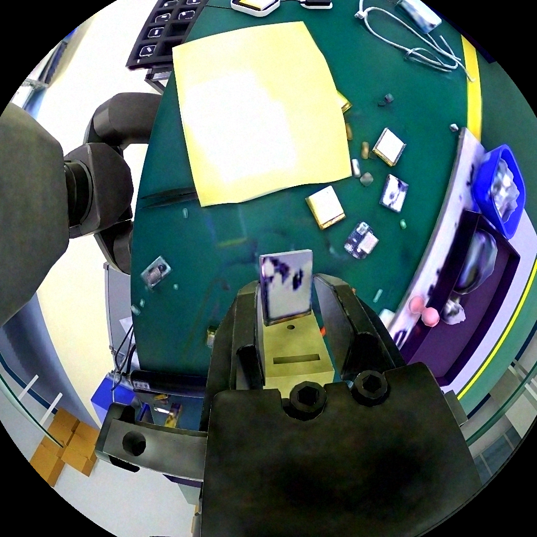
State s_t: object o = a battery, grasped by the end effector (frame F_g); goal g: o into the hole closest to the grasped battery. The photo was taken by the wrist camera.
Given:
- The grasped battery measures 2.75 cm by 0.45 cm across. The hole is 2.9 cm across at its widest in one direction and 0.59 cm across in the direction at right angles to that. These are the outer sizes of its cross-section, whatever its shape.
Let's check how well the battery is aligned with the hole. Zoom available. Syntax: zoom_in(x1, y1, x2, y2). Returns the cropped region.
zoom_in(210, 240, 380, 410)
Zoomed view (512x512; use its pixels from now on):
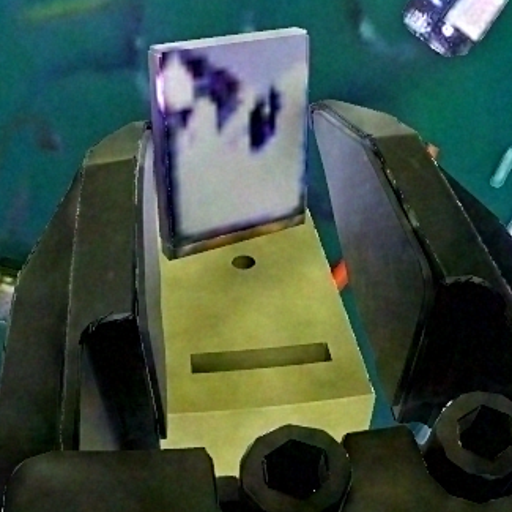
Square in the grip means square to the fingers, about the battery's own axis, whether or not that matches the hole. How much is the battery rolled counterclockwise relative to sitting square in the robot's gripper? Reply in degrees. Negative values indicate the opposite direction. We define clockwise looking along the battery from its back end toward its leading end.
22
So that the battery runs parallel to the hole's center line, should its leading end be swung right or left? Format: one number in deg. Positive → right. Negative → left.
0
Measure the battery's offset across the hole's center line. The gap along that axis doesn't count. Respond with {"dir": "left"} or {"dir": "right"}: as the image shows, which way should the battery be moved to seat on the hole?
{"dir": "right"}
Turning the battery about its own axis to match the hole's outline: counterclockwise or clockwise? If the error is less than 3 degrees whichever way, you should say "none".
Clockwise
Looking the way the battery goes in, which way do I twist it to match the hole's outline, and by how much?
Clockwise, 23°
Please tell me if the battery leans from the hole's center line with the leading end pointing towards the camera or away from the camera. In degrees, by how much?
Towards, 6 degrees
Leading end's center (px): [235, 238]
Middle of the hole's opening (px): [260, 358]
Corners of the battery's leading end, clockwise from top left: [160, 250], [293, 215], [306, 224], [170, 262]
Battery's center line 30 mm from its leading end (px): [232, 74]
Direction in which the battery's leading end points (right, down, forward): [0.05, 0.97, 0.25]
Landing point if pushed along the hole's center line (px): [237, 360]
